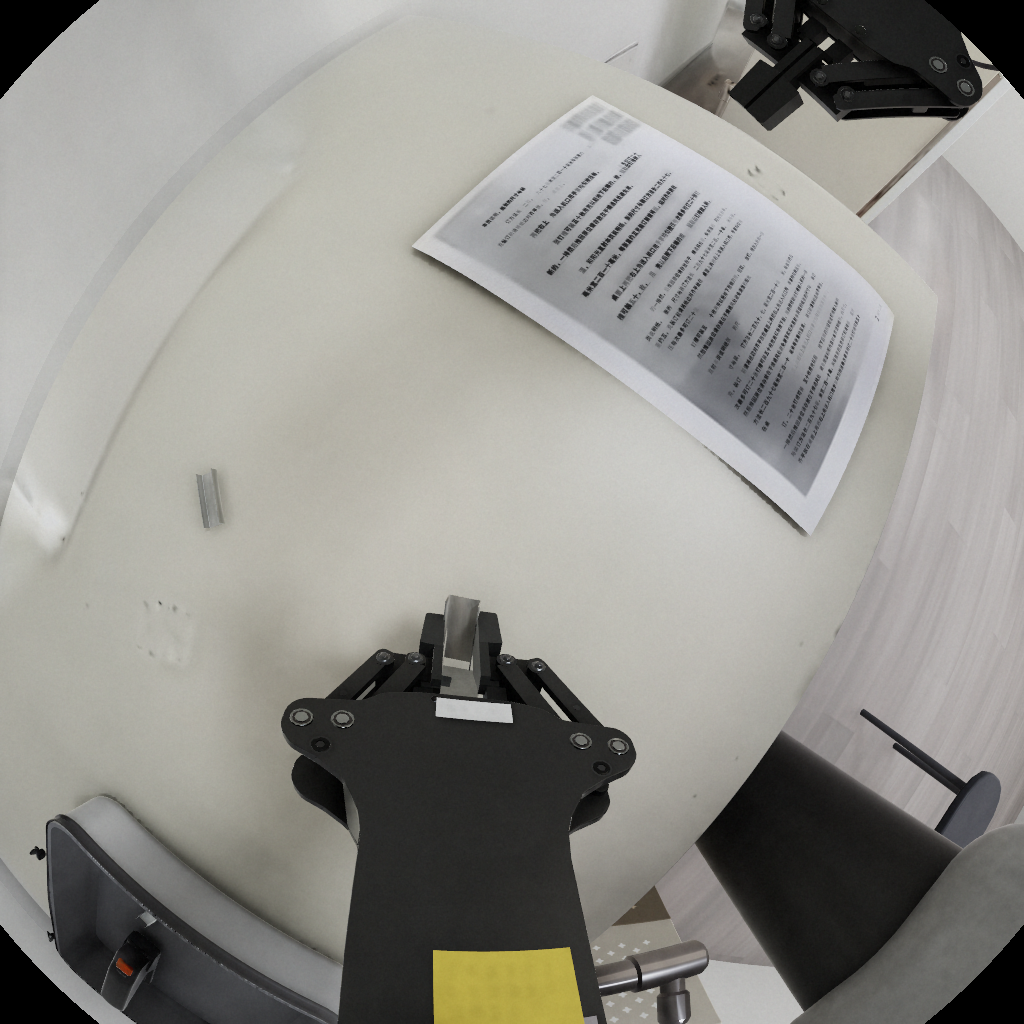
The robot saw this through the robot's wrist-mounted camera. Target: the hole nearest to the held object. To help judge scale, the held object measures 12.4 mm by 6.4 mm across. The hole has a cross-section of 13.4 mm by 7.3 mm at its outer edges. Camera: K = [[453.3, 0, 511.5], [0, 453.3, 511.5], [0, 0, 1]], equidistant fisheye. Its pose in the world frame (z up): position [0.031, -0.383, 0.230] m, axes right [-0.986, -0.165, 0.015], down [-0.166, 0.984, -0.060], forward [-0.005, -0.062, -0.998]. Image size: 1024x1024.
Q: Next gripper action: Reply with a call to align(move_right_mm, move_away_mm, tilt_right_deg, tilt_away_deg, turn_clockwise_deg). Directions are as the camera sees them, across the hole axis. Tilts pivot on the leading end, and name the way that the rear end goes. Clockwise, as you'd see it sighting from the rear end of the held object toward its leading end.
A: align(-7.4, 1.2, 0, 1, -2)
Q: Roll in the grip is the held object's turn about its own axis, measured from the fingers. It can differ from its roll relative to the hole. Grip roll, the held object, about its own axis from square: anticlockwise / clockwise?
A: clockwise
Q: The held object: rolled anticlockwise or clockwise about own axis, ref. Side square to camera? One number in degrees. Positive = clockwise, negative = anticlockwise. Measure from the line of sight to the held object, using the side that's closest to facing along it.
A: +6
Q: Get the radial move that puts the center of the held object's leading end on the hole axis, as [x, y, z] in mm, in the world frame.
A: [7.5, -0.1, -0.4]
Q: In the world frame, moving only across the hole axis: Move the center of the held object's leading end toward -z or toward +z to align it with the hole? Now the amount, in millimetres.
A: 0.4 mm -z
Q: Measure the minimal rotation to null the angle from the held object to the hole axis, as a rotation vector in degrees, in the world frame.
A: [1, 0, 0]
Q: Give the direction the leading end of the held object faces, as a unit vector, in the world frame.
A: [0.00, 0.96, -0.29]
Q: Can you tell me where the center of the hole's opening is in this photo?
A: [434, 679]
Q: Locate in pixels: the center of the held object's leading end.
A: [455, 663]
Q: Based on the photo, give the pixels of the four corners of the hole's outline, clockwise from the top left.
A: [420, 670], [452, 677], [449, 687], [416, 680]
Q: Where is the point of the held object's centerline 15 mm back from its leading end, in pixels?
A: [459, 630]
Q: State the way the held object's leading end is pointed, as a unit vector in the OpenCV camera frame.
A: [-0.16, 0.96, 0.23]
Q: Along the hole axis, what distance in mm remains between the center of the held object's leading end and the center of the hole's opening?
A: 9.7 mm
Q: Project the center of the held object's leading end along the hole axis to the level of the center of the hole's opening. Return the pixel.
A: [452, 683]
